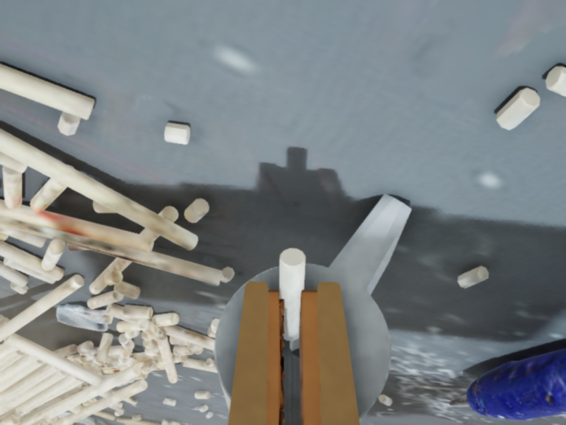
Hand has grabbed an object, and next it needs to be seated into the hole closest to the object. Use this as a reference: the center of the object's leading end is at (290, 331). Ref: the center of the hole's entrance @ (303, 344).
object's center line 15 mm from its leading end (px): (291, 286)
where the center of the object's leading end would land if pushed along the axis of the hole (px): (288, 346)
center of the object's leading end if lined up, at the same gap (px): (305, 330)
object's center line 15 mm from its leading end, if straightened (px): (292, 308)
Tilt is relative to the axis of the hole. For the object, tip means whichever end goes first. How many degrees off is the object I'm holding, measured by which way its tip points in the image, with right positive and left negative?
3.2°
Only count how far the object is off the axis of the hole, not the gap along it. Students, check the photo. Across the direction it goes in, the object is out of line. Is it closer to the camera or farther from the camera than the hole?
Closer
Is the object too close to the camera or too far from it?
Too close
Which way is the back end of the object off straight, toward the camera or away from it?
Away from the camera, by 17.8°.
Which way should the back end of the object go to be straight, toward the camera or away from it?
Toward the camera, by 17.8°.
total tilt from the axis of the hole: 18.1 degrees
